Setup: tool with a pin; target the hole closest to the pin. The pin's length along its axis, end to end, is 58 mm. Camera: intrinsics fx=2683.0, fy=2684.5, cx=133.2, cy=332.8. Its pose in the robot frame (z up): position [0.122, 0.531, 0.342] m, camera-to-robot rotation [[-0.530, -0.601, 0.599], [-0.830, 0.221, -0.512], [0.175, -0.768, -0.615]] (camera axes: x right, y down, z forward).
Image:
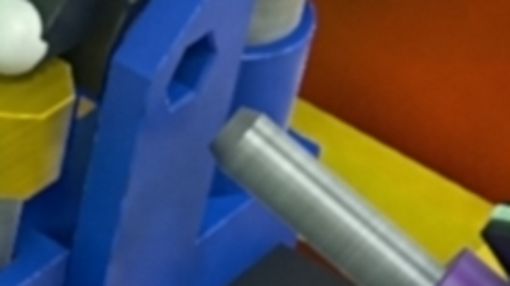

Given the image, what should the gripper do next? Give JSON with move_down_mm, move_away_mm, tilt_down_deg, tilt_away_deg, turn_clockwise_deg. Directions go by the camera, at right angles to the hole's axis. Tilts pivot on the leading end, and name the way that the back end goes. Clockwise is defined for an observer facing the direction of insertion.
{"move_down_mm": -3.6, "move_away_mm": -6.3, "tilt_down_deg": -10, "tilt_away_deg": -20, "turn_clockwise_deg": 0}

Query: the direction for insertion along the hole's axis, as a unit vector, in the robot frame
[0.93, 0.37, 0.03]

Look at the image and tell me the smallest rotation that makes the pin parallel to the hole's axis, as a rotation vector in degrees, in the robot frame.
[-7, 19, -10]

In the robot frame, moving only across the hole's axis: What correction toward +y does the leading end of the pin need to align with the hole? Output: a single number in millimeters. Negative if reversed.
2.6

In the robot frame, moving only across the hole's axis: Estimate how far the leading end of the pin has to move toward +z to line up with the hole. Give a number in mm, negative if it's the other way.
6.6

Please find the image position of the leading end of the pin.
(224, 126)

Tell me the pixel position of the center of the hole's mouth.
(191, 70)

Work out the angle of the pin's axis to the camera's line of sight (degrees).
89°

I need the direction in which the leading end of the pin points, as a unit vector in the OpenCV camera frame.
[-0.76, -0.65, -0.01]

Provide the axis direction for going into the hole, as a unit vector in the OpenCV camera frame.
[-0.80, -0.50, 0.35]

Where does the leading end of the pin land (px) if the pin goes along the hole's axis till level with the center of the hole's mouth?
(192, 108)

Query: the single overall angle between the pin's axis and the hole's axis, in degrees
22°
